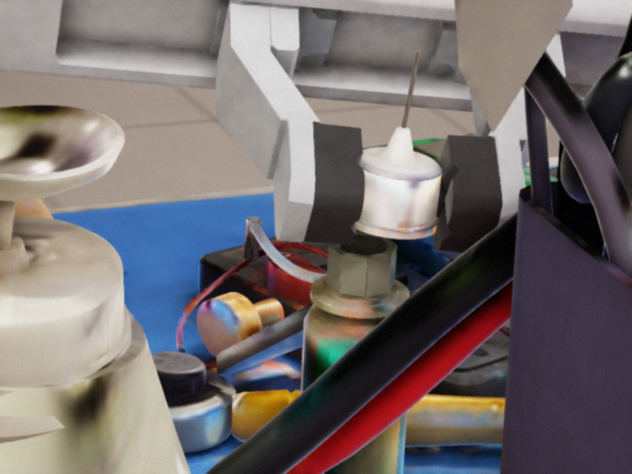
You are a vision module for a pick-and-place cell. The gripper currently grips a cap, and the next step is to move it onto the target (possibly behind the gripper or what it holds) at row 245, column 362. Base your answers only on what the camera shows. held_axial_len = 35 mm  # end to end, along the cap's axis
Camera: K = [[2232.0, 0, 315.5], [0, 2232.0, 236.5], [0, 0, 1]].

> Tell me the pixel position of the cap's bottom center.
x=388, y=220
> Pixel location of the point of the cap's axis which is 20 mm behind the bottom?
x=403, y=124
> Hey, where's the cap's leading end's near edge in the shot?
x=388, y=238
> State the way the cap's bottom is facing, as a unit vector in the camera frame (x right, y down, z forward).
[-0.13, 0.92, 0.36]
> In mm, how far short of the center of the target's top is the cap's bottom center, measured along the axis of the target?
6.4 mm
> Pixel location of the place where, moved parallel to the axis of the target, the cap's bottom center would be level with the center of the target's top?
x=386, y=250
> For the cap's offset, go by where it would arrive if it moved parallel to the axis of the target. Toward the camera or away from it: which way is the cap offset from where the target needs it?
Toward
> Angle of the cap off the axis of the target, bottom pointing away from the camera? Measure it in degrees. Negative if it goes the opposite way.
-1
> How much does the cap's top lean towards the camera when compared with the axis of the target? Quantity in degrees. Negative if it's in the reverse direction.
-1
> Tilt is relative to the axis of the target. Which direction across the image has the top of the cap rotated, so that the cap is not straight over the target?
Right
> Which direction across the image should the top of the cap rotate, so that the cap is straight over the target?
Left
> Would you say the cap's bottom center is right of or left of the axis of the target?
right
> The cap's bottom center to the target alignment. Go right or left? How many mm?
4.9 mm left
